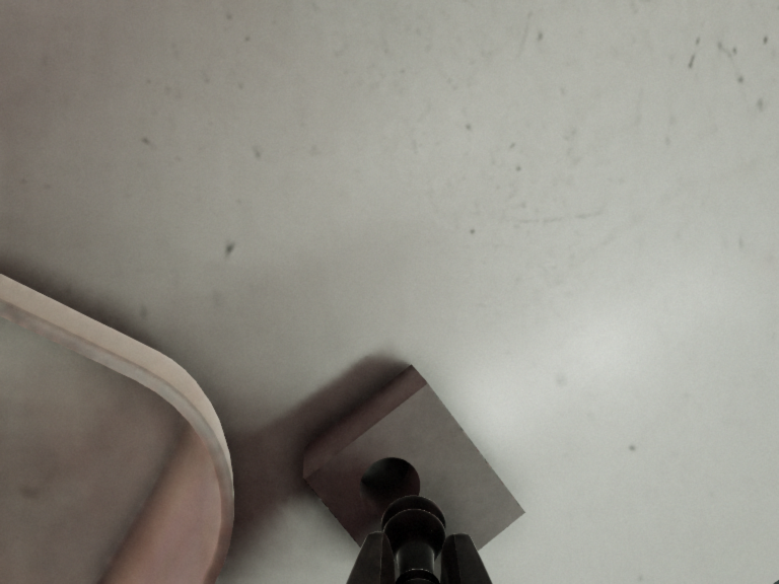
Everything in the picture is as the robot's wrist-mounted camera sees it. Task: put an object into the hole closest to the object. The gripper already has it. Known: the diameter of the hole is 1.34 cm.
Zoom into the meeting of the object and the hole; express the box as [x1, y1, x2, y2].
[280, 354, 510, 584]
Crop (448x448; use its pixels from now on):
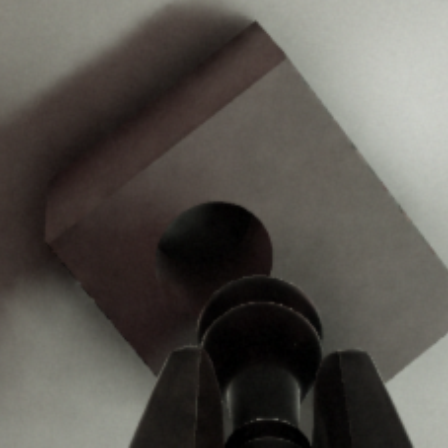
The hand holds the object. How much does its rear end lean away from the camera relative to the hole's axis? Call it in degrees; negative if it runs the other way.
8
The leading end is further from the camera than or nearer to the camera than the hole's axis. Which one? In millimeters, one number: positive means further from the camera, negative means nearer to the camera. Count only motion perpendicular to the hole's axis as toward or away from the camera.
3.1
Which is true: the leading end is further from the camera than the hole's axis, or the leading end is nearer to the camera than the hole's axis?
further
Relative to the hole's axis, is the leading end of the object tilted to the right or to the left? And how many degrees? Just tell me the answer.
11 degrees right
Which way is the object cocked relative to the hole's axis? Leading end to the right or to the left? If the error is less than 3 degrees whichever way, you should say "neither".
right
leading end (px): (259, 327)
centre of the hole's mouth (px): (214, 260)
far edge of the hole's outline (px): (233, 313)
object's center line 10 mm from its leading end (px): (263, 399)
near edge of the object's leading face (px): (240, 275)
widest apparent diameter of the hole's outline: 121 px
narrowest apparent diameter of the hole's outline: 112 px
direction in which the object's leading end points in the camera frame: [0.00, -0.26, 0.97]
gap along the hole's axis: 11.1 mm
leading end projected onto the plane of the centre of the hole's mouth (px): (241, 278)
